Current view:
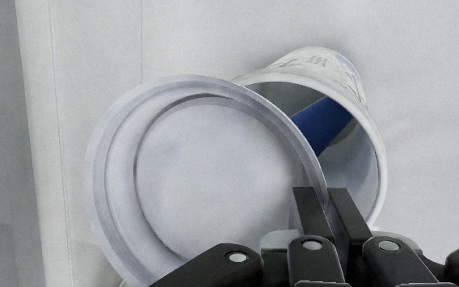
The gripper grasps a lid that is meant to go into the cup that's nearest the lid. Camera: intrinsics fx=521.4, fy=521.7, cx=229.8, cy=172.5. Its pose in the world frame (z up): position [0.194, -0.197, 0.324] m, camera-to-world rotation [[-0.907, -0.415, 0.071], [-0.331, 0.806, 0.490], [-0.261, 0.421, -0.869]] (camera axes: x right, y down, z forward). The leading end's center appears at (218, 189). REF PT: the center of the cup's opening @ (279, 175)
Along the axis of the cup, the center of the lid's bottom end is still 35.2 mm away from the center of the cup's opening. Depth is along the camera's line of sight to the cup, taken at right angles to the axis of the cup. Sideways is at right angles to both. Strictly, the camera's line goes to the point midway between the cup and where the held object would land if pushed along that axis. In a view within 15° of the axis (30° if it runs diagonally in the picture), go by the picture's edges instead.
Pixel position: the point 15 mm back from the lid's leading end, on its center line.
(202, 203)
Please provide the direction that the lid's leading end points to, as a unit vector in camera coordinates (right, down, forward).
[0.34, -0.30, 0.89]
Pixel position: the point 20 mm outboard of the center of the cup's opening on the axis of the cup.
(270, 196)
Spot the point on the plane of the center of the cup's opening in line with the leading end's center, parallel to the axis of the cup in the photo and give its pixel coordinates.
(241, 153)
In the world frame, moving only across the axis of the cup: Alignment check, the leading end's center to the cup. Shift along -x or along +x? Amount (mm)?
19 mm -x
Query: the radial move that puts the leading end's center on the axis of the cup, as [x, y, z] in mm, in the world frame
[-19.1, 2.1, 0.0]
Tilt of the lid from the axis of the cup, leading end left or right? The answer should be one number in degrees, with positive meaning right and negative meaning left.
7.3
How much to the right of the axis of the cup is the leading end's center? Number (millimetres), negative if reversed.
-19
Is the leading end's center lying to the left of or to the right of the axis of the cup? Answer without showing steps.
Left
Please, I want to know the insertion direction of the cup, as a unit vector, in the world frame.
[0.00, 0.00, -1.00]
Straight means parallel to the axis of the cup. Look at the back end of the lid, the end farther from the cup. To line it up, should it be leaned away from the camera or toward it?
Away
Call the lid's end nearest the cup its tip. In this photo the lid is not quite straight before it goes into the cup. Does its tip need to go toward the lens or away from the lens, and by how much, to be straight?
Toward the lens, 4.0°
